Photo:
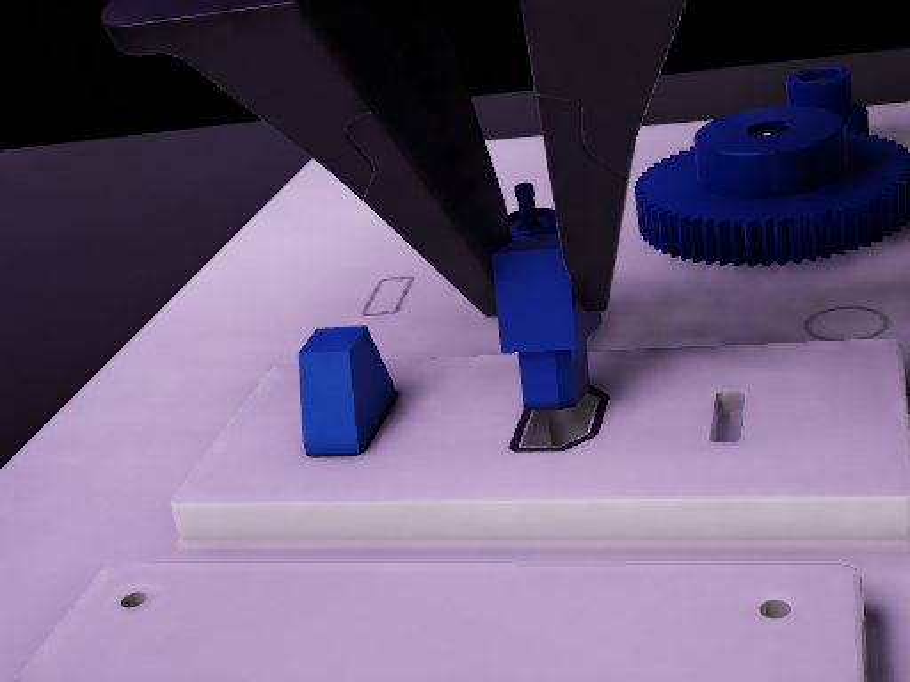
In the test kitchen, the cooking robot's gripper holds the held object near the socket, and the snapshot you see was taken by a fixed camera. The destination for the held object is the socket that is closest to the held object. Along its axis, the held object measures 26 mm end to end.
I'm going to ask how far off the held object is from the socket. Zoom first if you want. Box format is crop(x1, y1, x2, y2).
crop(380, 180, 710, 510)
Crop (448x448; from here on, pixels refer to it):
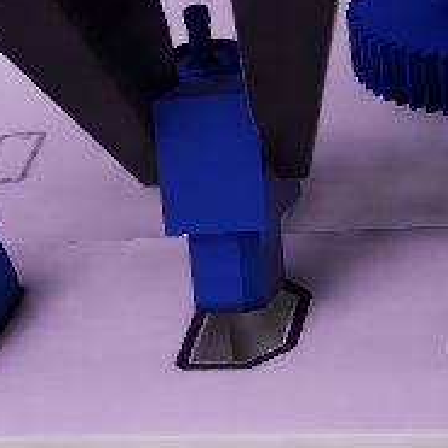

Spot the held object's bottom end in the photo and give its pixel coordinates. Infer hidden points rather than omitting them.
(243, 296)

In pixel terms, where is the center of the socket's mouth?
(247, 321)

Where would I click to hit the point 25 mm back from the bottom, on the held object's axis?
(223, 93)

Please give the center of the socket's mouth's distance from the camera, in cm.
22.2 cm

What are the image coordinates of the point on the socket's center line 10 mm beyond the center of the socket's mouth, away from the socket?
(235, 249)

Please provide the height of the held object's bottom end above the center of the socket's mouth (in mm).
3.4 mm

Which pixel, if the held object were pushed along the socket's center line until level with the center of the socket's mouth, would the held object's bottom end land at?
(247, 320)

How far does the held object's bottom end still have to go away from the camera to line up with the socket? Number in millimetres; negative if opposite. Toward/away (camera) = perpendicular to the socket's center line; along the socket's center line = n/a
-0.2

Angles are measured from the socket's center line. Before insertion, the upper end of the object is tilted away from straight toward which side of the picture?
Right

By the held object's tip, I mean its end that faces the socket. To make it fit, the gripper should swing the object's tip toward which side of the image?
Right

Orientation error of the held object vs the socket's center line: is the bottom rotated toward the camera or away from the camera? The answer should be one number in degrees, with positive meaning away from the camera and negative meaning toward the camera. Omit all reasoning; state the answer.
-15

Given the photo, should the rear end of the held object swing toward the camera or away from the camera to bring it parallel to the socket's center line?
Toward
